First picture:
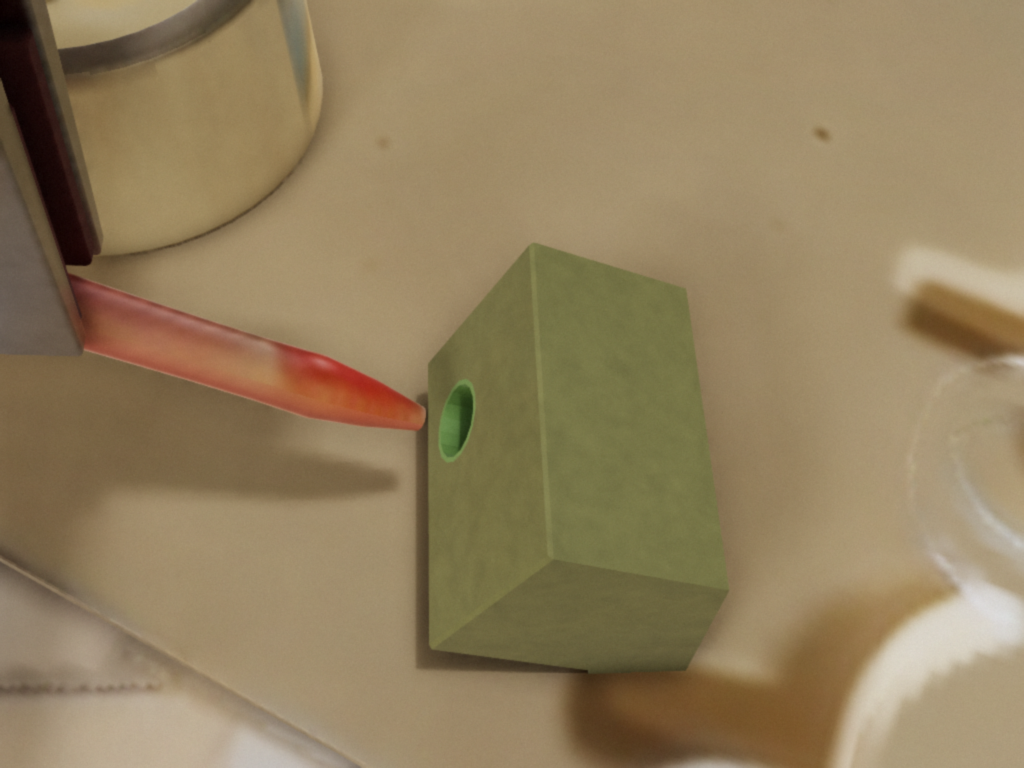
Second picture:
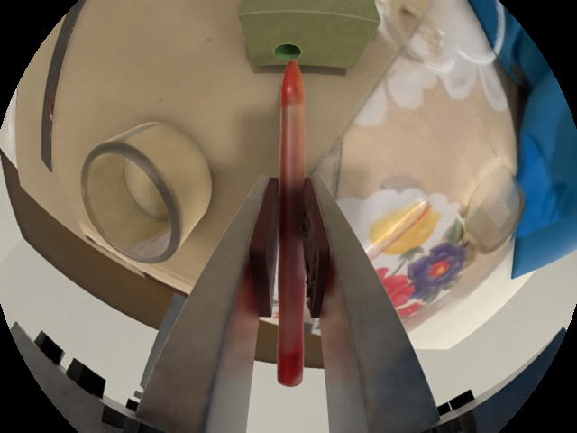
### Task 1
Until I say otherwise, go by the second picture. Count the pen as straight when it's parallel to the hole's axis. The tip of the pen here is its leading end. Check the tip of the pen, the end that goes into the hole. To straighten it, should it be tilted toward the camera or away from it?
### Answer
Toward the camera

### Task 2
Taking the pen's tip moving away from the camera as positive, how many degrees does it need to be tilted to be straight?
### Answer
-8°

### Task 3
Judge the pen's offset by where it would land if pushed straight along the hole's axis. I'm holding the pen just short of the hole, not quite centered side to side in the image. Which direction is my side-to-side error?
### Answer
Rightward.

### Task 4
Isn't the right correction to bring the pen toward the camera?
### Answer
No
